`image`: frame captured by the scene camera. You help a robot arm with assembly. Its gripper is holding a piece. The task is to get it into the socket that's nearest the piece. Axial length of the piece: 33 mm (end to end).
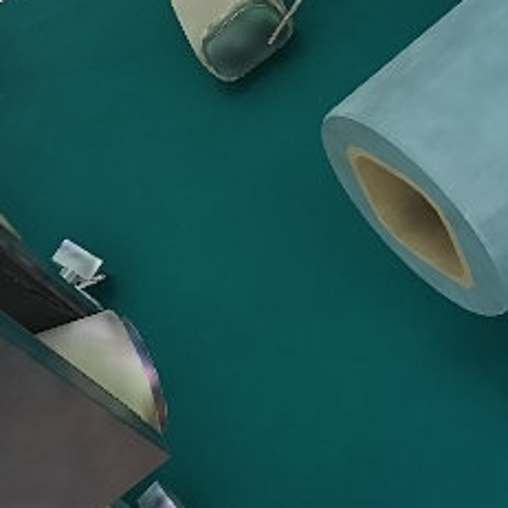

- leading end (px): (148, 372)
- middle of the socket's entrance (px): (409, 216)
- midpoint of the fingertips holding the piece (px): (57, 429)
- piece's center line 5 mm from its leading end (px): (111, 385)
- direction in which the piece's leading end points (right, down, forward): [0.94, -0.34, 0.09]
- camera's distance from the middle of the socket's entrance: 17.0 cm

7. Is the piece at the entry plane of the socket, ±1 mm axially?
no
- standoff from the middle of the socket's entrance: 37 mm
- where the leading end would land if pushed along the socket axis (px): (374, 181)
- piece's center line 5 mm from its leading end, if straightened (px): (118, 398)
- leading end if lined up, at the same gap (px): (181, 409)

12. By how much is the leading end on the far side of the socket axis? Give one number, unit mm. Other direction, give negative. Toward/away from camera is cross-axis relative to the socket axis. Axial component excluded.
1

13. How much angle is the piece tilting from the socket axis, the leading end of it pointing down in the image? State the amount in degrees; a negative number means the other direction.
20

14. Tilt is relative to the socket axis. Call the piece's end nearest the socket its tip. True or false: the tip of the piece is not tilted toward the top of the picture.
True

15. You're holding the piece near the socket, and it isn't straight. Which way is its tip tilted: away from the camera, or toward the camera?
away
